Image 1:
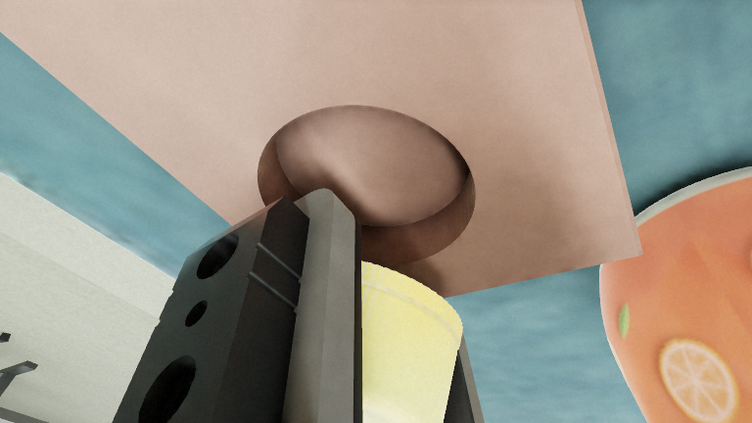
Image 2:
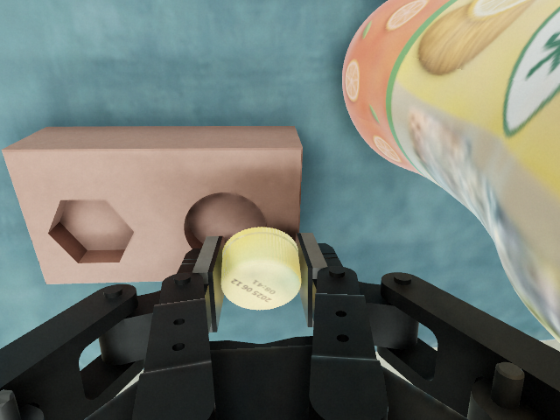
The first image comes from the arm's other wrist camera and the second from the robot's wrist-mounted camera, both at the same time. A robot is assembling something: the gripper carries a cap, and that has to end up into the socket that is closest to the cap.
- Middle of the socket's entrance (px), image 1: [364, 201]
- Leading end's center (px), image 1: [372, 306]
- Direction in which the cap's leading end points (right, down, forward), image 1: [0.30, -0.77, 0.57]
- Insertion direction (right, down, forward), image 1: [0.11, -0.71, 0.69]
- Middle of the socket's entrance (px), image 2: [225, 230]
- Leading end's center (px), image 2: [260, 254]
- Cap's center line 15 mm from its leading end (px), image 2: [261, 283]
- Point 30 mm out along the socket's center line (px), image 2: [219, 273]
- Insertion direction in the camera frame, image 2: [-0.06, -0.45, 0.89]
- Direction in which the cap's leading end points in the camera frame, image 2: [-0.06, -0.64, 0.77]
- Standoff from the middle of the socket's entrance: 9.7 mm
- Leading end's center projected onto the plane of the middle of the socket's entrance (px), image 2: [260, 242]
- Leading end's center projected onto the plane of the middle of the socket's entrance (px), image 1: [378, 260]

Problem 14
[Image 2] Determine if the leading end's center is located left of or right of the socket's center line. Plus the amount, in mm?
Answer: Right, 14.8 mm

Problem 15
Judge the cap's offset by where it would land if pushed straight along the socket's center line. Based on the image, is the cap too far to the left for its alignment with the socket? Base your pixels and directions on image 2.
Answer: No

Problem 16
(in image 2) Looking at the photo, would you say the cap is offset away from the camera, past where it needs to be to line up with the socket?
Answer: Yes

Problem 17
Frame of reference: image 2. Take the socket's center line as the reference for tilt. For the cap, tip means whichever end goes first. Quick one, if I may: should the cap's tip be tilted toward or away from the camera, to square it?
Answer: Away

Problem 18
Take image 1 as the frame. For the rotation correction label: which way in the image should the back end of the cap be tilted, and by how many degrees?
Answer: Right, 10°

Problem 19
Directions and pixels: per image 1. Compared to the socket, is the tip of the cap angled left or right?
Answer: Right.

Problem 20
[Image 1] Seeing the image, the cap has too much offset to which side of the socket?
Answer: The right

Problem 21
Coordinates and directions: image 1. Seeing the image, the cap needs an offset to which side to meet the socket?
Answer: The left
